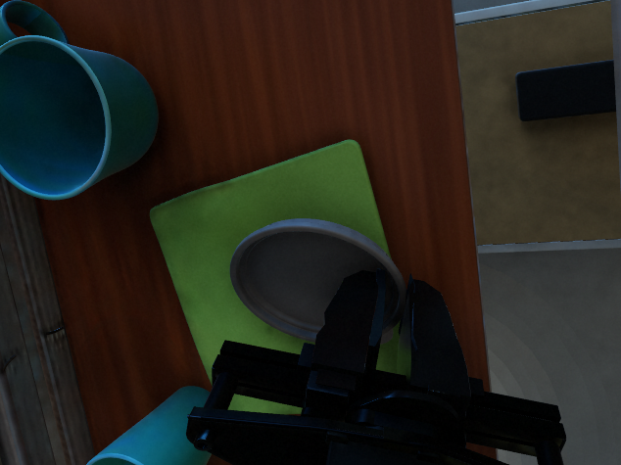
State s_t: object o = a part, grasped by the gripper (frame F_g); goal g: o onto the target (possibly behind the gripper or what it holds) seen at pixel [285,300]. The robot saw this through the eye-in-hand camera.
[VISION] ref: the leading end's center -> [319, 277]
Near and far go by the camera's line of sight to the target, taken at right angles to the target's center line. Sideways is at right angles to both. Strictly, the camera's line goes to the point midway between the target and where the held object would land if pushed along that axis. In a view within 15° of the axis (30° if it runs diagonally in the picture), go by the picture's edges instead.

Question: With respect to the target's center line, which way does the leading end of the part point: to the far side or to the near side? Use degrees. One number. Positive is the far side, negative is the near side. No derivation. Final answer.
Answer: -20.3

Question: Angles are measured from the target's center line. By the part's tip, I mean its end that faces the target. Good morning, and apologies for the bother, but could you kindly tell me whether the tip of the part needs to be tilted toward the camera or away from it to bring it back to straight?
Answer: Away

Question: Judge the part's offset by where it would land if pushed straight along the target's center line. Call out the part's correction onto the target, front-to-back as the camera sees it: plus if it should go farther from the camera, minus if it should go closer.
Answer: +25.7 mm

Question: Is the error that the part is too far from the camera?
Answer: No

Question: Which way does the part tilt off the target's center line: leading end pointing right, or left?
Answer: left

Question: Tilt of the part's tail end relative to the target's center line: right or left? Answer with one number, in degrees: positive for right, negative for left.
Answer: +17.9

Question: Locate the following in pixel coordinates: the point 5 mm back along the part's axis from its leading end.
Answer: [316, 288]

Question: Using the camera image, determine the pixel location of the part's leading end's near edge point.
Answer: [366, 235]

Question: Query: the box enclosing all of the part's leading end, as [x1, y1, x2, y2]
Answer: [242, 218, 400, 326]

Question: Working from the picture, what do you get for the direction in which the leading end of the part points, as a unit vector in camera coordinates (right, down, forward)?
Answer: [0.19, -0.61, 0.77]

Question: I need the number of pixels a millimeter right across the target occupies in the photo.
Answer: 2.4

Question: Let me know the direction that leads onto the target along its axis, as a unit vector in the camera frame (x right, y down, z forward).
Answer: [0.27, -0.19, 0.95]

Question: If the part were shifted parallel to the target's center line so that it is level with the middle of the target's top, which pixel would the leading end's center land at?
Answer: [329, 264]

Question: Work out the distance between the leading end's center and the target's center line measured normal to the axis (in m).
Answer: 0.0262 m
